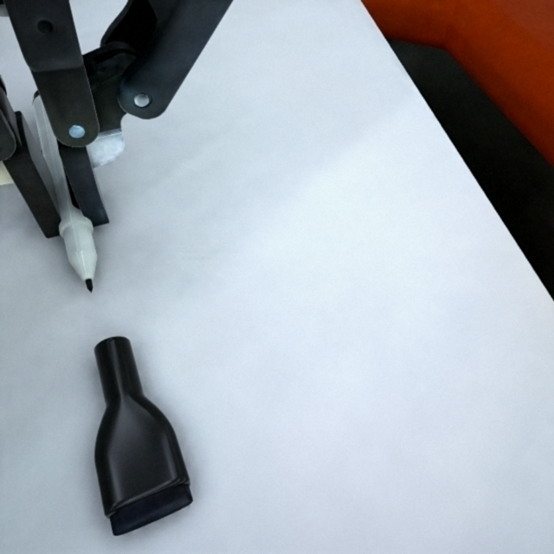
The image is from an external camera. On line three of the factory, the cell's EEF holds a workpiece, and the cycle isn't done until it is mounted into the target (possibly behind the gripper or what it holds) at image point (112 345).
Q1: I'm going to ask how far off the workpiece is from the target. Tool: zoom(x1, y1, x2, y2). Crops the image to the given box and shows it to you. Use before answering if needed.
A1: zoom(0, 210, 190, 400)
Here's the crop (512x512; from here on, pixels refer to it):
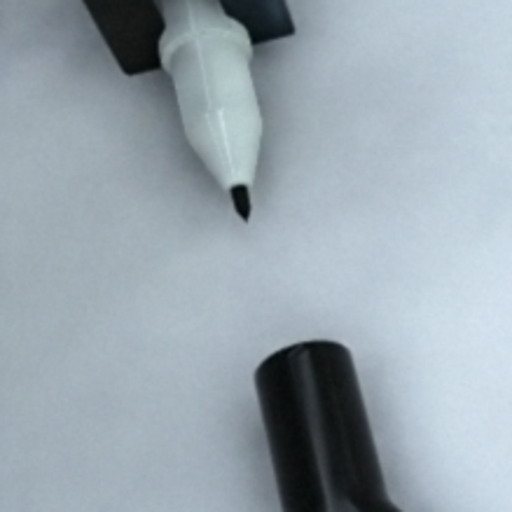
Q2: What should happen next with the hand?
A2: Swing the workpiece's tail end 3 degrees away from the viewer, pivoting on its leading end. Shift the workpiece 2.3 mm to the right and 3.0 mm toward the viewer. Then push it straight in.
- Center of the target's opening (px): (303,365)
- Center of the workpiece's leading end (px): (246,223)
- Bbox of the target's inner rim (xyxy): [259, 342, 344, 386]
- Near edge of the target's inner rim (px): (298,344)
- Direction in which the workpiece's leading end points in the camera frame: [0.39, 0.80, -0.46]
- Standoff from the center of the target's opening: 21.9 mm
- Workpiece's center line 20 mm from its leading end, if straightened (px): (218,97)
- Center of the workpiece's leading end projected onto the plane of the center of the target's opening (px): (283,384)
